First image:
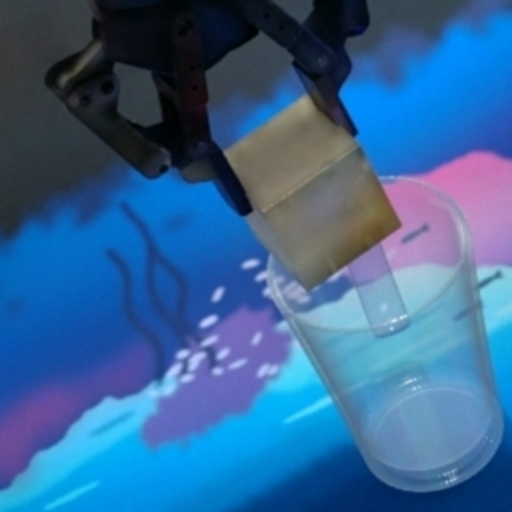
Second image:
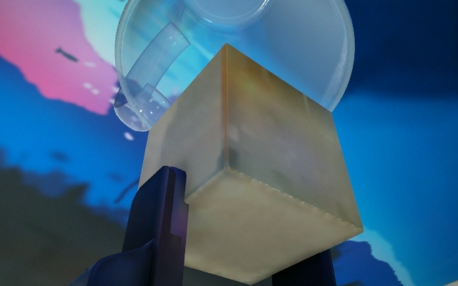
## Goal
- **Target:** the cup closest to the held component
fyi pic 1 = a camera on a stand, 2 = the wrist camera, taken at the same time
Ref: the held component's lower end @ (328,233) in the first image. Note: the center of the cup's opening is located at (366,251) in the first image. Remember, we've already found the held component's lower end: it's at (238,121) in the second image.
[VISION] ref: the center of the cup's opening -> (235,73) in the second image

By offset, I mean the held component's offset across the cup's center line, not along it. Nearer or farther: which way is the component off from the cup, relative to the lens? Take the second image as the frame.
Farther
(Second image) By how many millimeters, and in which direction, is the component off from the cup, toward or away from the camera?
15.0 mm away from the camera
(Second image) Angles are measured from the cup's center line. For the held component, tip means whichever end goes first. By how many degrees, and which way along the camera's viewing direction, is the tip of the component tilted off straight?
8° toward the camera
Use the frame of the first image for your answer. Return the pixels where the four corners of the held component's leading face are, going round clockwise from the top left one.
(256,239), (349,174), (403,226), (308,293)
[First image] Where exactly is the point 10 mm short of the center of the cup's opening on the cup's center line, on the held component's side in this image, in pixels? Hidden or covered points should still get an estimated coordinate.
(361,236)
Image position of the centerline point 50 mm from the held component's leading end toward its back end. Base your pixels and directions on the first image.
(285,151)
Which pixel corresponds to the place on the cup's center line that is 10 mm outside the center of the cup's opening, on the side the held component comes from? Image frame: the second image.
(236,87)
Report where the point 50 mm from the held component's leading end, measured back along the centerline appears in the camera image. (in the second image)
(242,240)
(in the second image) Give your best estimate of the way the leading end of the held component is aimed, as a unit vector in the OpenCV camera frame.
[-0.01, -0.74, 0.67]
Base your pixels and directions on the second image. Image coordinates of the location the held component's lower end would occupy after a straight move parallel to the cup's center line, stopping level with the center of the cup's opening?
(237,106)
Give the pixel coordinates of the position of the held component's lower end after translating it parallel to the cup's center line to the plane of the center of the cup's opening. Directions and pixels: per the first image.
(334,249)
